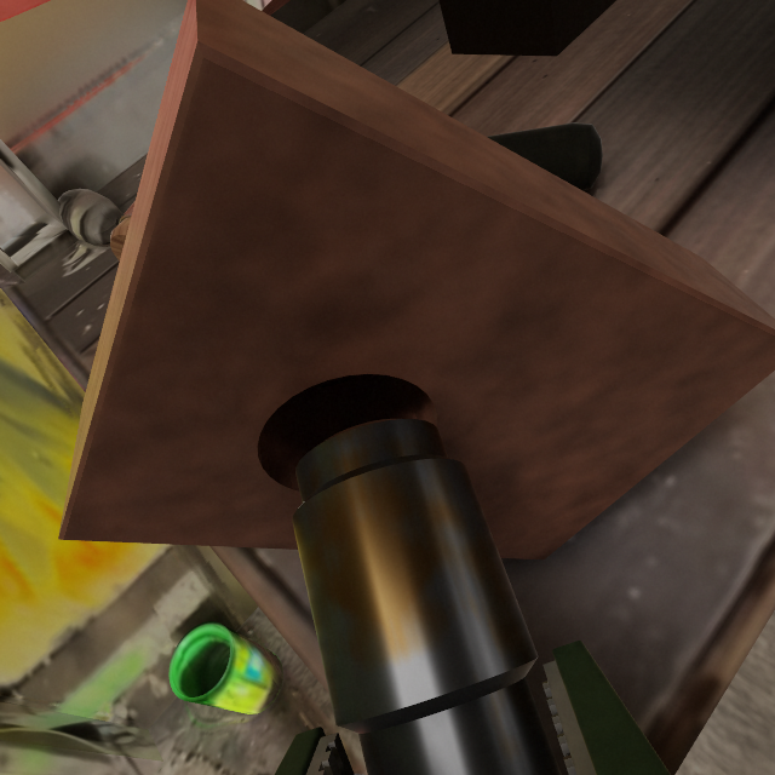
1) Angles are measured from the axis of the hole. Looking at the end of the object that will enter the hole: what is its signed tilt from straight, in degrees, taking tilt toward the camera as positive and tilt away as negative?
16°
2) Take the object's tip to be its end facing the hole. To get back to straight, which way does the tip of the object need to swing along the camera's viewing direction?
Away from the camera
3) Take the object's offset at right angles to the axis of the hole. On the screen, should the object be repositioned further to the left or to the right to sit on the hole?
It should be repositioned further to the left.
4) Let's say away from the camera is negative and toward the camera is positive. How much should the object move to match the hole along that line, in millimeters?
-2 mm
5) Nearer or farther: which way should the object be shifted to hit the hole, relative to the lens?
Farther
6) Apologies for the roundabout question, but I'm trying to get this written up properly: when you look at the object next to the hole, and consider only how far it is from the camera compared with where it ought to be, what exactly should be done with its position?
Move it farther from the camera
